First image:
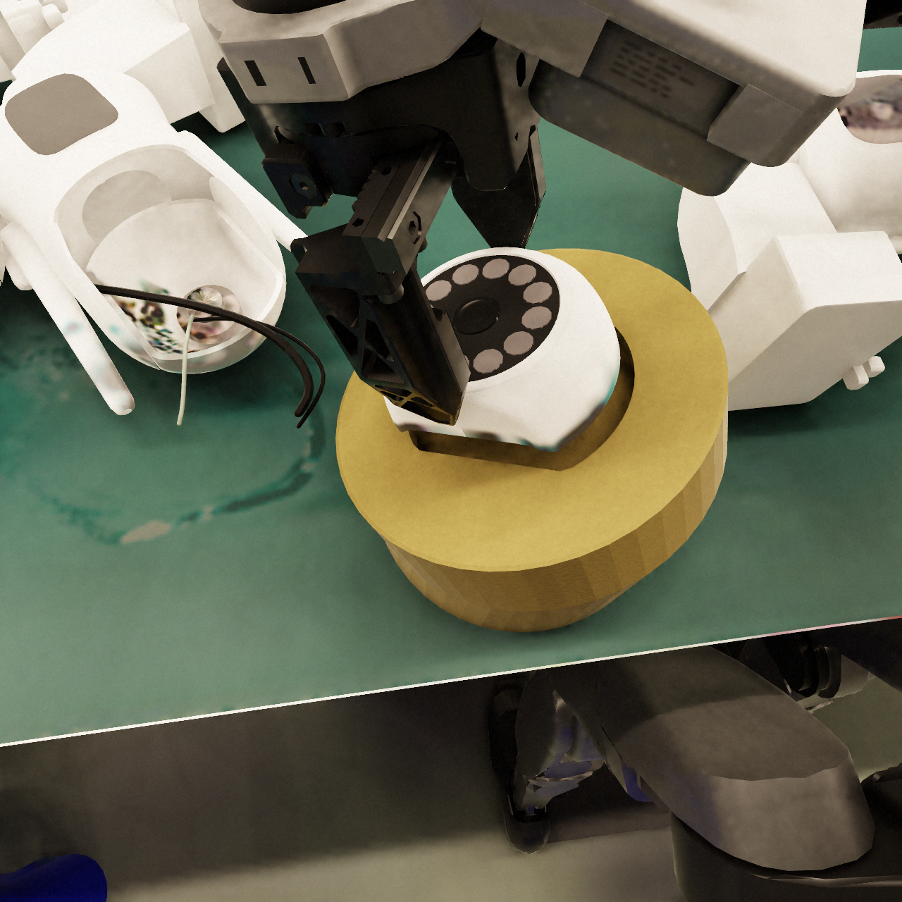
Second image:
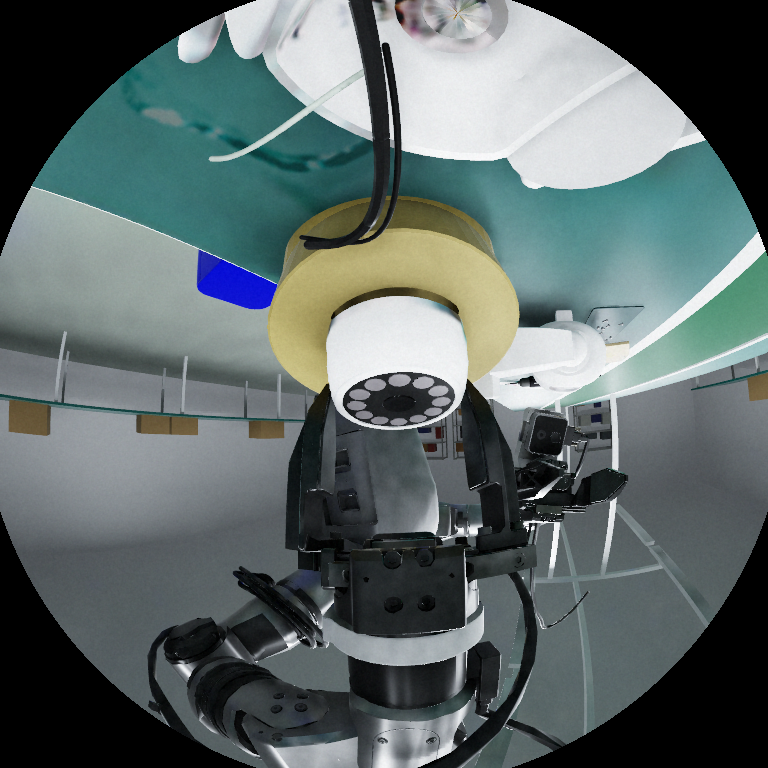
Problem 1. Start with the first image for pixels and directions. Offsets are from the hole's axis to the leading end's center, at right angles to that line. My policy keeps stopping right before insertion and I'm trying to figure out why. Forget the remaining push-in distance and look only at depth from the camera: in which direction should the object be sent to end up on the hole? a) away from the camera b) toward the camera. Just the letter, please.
b
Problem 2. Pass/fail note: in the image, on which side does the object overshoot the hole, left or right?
Left
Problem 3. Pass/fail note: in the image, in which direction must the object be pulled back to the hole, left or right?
Right
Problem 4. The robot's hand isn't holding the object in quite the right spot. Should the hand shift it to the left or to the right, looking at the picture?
It should shift it to the right.
